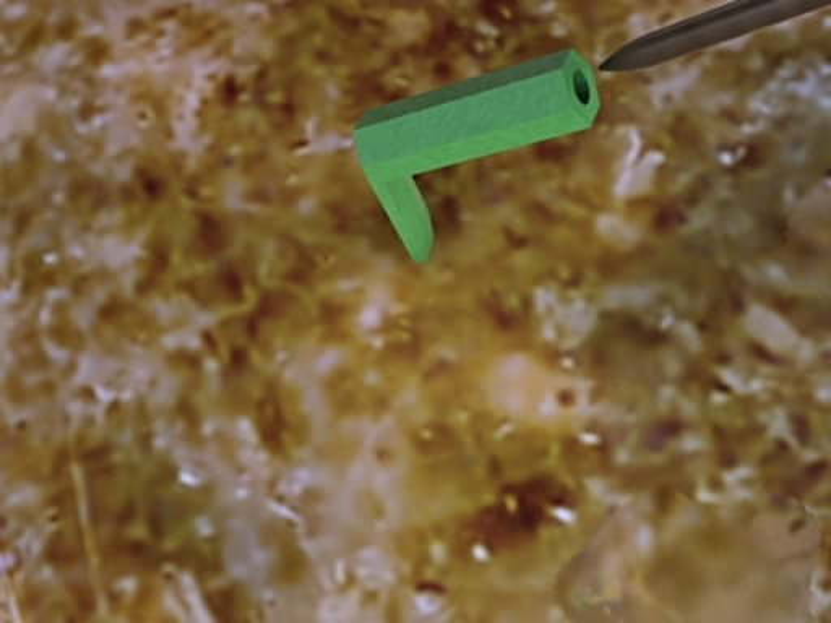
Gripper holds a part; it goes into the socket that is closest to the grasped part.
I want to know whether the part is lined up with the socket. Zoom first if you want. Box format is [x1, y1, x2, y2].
[550, 0, 760, 210]
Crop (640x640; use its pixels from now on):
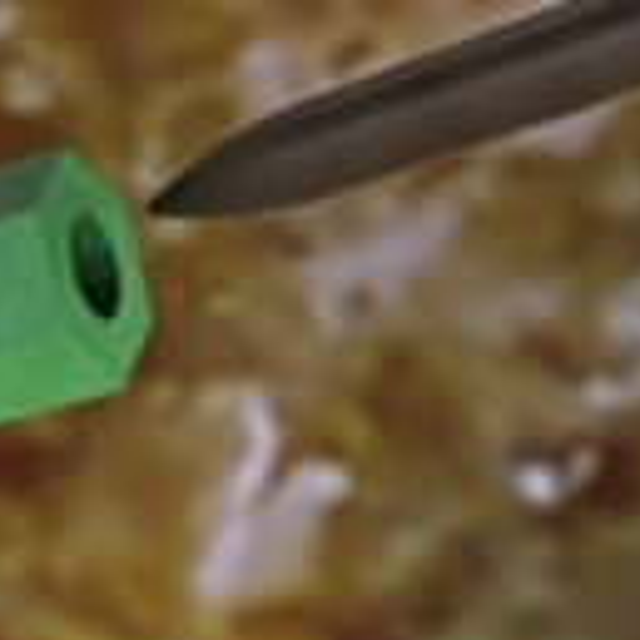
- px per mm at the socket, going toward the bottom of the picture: 17.3
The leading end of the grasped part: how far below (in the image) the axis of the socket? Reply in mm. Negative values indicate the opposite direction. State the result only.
-2.3
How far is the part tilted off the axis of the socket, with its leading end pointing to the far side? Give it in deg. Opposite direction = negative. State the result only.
16
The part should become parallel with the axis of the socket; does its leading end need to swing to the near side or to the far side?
near side
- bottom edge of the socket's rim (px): (109, 321)
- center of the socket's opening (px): (95, 267)
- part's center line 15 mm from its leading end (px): (355, 135)
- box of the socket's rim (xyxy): [69, 213, 121, 321]
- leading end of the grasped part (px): (152, 209)
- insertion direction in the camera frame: [-0.82, 0.16, 0.55]
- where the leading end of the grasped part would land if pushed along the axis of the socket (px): (97, 225)
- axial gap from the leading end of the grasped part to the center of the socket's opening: 3.6 mm
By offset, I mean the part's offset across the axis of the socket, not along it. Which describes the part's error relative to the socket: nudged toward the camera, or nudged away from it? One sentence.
It's nudged away from the camera.
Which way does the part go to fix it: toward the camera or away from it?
Toward the camera, 1.9 mm.
